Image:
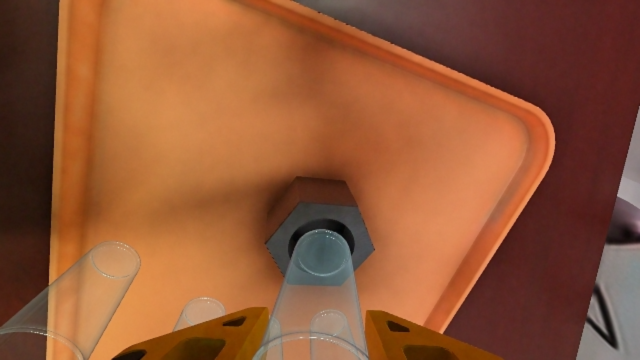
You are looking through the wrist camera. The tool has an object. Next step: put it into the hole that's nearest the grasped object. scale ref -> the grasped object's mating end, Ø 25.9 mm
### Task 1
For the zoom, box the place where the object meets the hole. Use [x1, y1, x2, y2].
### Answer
[200, 100, 460, 360]
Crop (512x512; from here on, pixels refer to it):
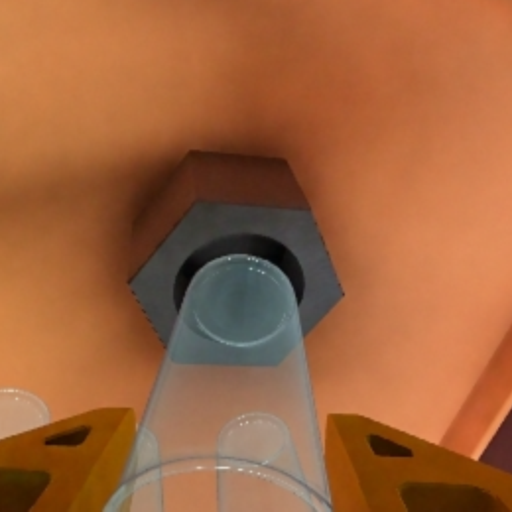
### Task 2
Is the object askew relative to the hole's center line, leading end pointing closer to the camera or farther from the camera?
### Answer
farther
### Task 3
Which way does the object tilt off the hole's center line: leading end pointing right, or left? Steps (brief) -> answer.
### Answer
Leading end at (240, 302)
30 mm back along its center line: (232, 408)
If it were straight, that would be at (263, 412)
The difference has a component of 30.2 px left
At about 6.06 px/mm, that's 30.2 / 6.06 = 5.0 mm
Its rear end leans asin(5.0 / 30) = 10° that way, so its leading end points right
Answer: right
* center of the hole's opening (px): (239, 291)
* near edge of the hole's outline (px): (228, 234)
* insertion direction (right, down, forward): [-0.12, -0.38, 0.92]
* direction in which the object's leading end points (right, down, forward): [0.06, -0.35, 0.93]
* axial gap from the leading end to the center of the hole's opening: 3.8 mm
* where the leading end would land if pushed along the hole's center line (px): (238, 291)
